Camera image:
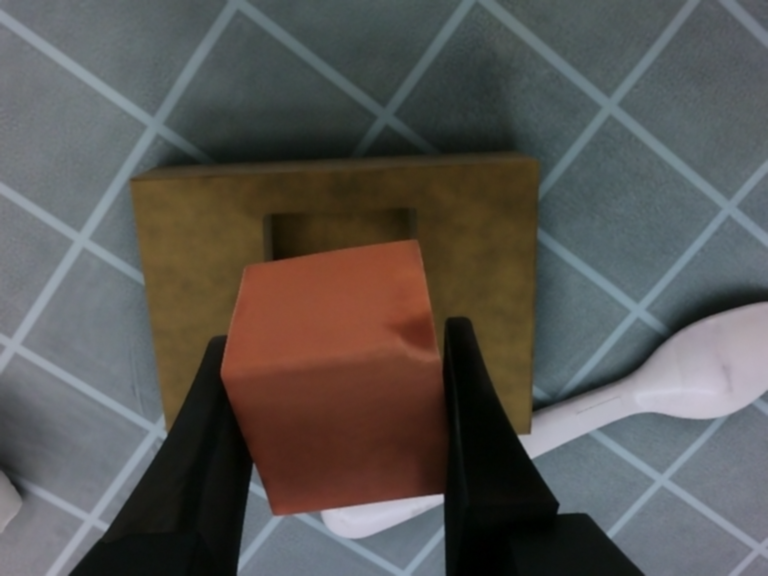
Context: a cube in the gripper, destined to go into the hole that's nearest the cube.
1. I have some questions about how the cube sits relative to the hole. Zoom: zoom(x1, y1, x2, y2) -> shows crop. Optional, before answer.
zoom(190, 120, 580, 510)
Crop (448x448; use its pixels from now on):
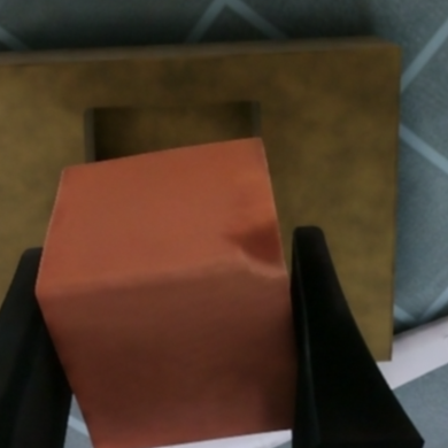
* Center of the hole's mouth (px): (174, 189)
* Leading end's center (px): (175, 231)
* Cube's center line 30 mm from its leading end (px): (175, 344)
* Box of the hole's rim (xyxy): [77, 99, 264, 274]
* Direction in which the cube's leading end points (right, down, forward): [-0.05, -0.54, 0.84]
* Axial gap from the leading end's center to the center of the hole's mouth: 26.6 mm
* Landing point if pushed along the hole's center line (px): (175, 189)
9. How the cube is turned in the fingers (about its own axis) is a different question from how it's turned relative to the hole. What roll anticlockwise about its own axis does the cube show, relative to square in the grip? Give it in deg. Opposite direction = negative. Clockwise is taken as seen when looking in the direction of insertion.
7
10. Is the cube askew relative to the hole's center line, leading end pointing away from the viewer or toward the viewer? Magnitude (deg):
Toward, 15°
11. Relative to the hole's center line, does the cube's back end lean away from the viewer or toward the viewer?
Away
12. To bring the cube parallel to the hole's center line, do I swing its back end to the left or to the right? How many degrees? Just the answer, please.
0°
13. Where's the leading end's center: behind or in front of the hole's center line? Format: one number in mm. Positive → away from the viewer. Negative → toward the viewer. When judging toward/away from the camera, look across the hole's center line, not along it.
0.2
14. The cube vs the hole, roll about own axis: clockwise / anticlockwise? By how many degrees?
Anticlockwise, 7°
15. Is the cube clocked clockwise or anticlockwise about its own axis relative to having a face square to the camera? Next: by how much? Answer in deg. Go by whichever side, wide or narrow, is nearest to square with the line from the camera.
Anticlockwise, 10°
